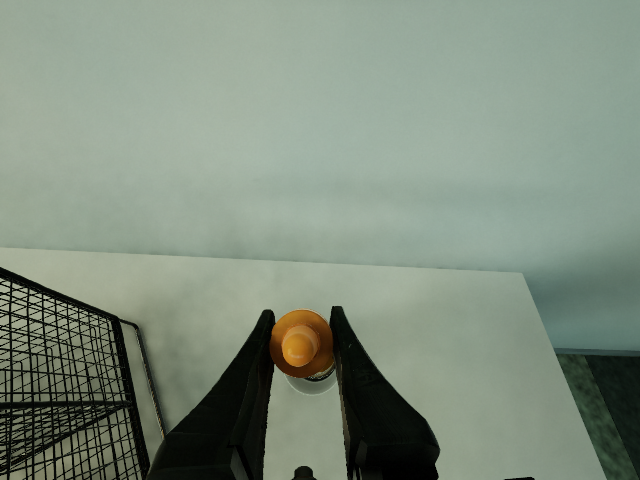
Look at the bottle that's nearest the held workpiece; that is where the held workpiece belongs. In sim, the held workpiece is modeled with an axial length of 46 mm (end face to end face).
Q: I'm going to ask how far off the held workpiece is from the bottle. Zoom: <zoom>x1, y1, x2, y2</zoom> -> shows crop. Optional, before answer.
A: <zoom>250, 270, 370, 390</zoom>
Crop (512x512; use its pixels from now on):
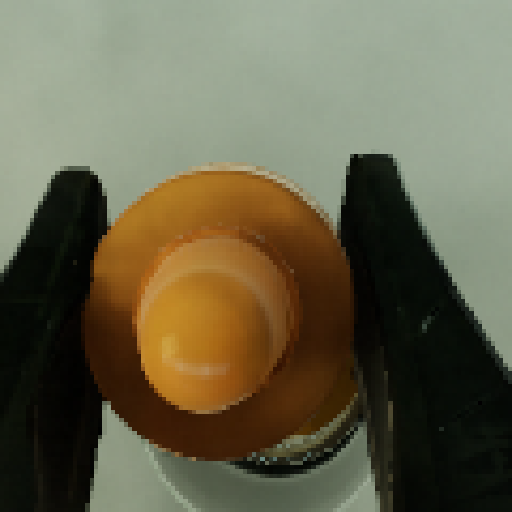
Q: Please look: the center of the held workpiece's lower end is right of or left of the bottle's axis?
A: Left
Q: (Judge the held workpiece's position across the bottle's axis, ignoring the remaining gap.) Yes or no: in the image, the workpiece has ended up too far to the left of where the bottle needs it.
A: Yes
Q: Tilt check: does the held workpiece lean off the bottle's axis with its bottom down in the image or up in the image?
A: Up
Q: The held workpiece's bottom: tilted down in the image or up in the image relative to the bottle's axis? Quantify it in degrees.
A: Up, 14°
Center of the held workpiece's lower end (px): [226, 293]
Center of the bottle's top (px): [286, 346]
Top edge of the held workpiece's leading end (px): [229, 162]
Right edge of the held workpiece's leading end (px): [352, 295]
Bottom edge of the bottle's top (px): [286, 437]
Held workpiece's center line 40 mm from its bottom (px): [210, 340]
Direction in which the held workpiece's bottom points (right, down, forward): [-0.03, 0.27, 0.96]
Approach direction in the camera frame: [-0.07, 0.49, 0.87]
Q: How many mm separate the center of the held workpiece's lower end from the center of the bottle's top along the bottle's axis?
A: Unclear from nearly end-on: about 26 to 46 mm. A look from the side would settle it.
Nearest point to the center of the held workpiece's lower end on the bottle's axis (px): [305, 308]
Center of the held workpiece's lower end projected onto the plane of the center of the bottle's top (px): [223, 333]
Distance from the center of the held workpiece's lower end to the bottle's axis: 10.2 mm
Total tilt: 14°
